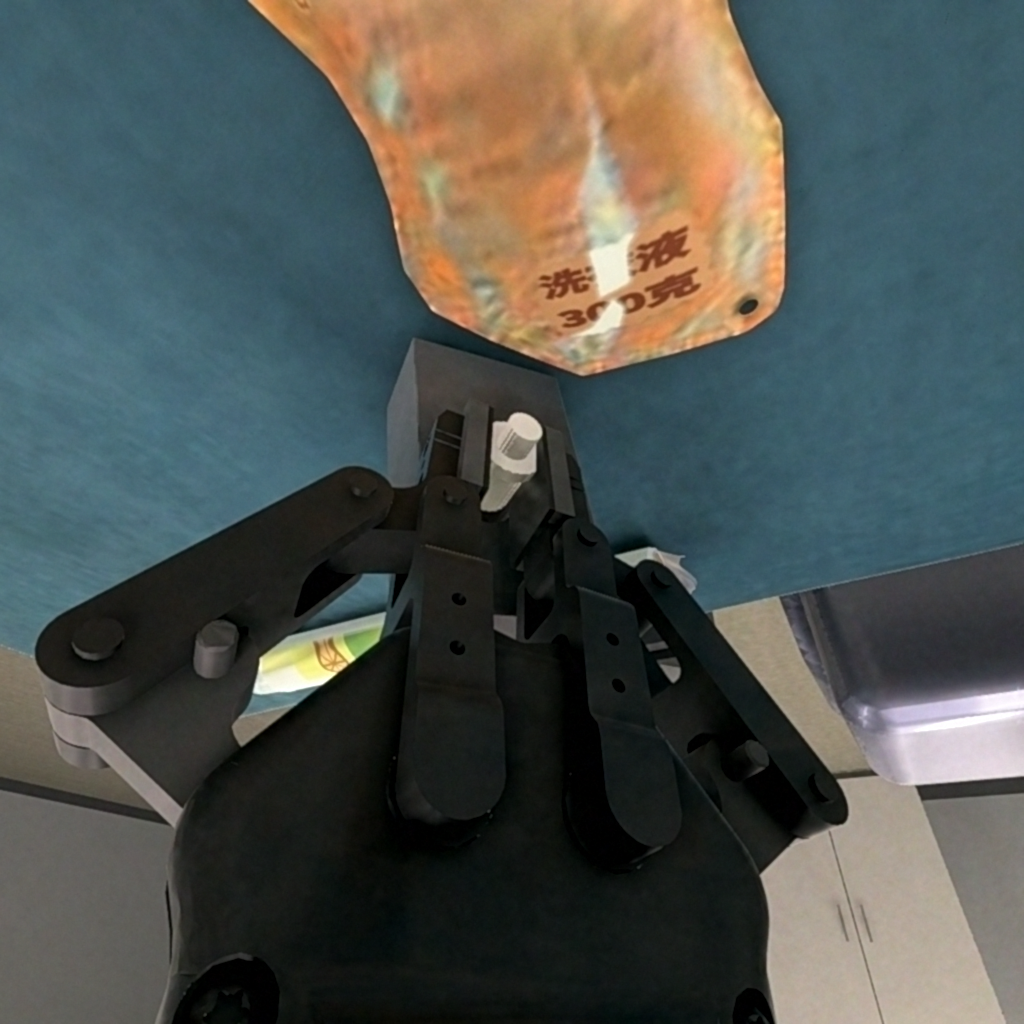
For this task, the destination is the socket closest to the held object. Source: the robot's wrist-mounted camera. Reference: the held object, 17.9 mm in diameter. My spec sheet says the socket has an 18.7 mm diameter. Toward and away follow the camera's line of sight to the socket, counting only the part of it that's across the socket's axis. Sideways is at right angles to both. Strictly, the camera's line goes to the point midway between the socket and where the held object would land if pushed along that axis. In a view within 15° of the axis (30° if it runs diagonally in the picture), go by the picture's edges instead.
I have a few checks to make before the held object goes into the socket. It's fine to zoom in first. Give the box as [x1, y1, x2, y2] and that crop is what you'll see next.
[420, 400, 570, 550]
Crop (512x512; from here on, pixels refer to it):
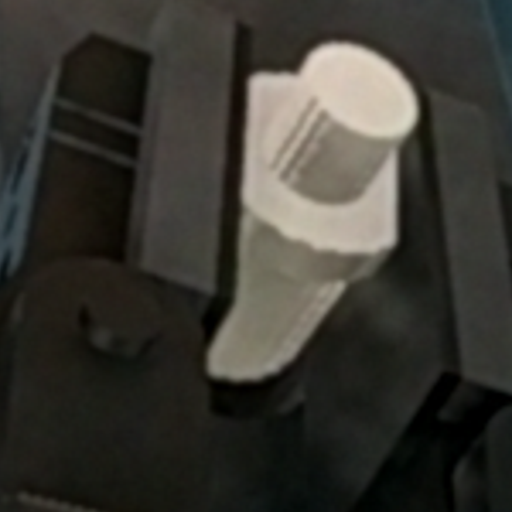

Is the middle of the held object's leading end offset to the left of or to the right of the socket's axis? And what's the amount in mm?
left, 1.0 mm

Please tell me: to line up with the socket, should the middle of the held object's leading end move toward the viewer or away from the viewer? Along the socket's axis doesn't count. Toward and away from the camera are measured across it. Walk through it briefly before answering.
Leading end at (216, 311), socket at (219, 328)
Gap along the axis ≈ 3.2 mm
Pushed straight in, it lands at (202, 333)
Its miss has a component of 13.8 px toward the viewer
Scale that way ≈ 8.38 px/mm
Offset = 13.8 / 8.38 = 1.6 mm
Answer: away
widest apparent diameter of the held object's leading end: 176 px
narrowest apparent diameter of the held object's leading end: 126 px
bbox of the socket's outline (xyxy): [116, 241, 319, 420]
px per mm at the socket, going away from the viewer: 8.3
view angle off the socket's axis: 44 degrees
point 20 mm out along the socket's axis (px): (317, 179)
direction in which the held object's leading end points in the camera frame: [-0.42, 0.56, 0.72]
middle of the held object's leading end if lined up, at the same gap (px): (234, 306)
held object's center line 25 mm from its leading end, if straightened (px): (344, 113)
